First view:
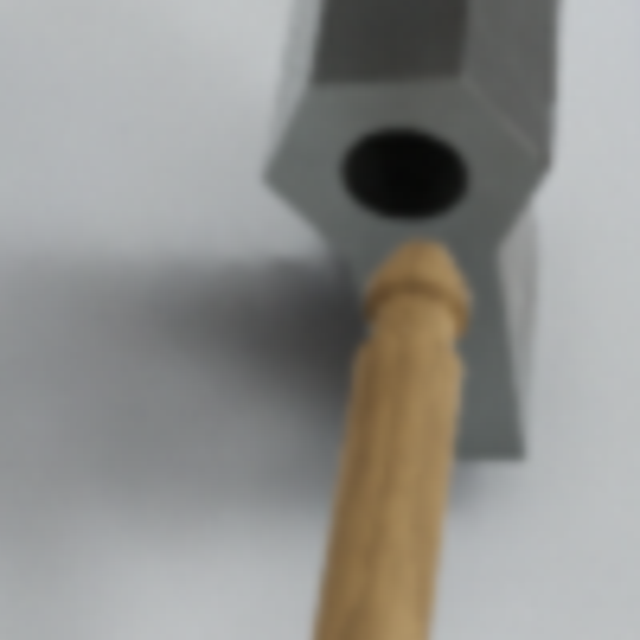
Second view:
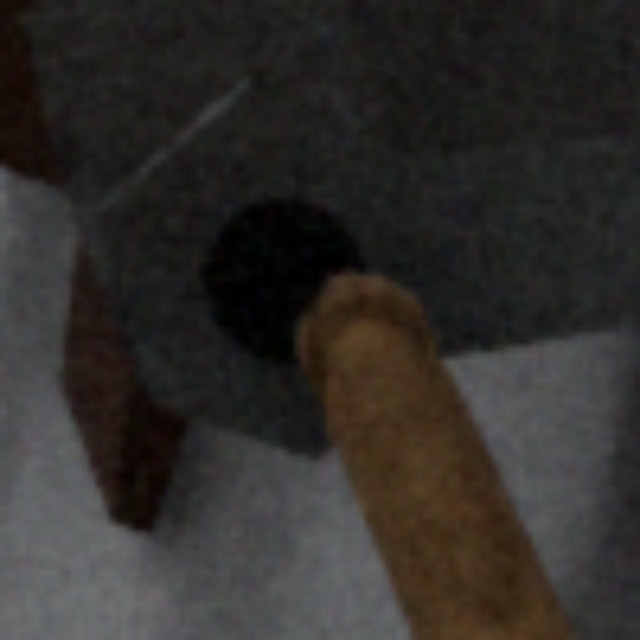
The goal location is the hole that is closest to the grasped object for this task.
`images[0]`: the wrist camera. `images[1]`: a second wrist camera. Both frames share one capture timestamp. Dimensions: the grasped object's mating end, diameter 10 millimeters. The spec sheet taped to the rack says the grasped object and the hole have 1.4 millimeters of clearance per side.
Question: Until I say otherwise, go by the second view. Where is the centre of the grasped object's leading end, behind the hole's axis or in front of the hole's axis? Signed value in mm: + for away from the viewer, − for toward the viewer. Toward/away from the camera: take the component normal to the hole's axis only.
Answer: -1

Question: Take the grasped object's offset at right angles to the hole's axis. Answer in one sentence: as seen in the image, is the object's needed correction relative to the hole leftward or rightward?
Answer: Its needed correction is leftward.

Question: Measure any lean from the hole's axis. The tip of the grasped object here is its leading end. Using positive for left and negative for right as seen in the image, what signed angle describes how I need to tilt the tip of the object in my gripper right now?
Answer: 2°

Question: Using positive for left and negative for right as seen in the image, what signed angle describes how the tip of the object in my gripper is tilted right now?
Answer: -2°

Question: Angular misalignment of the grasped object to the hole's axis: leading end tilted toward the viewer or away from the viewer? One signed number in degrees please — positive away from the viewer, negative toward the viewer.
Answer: 0

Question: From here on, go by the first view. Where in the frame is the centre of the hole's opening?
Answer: (404, 175)

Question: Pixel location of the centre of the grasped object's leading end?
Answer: (422, 260)

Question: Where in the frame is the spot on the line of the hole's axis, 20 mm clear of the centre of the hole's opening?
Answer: (387, 318)

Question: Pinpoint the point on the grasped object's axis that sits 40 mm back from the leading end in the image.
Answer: (379, 577)

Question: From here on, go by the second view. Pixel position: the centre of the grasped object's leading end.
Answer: (349, 310)

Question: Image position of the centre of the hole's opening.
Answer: (287, 285)

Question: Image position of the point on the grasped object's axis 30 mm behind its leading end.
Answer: (446, 529)

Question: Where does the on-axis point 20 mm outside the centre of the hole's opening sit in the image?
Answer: (349, 416)

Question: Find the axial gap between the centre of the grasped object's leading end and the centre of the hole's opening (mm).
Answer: 9 mm

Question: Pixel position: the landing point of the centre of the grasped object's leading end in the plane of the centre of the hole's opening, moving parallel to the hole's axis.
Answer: (320, 252)

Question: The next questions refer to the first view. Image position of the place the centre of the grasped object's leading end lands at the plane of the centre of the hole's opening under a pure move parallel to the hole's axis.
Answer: (429, 196)

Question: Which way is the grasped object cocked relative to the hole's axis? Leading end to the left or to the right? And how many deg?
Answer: Right, 1°

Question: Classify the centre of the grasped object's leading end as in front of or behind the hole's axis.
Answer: Behind

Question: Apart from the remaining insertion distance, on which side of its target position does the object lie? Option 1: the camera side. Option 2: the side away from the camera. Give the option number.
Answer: 2

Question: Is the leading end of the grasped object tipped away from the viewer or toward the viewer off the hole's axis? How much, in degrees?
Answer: Away, 1°
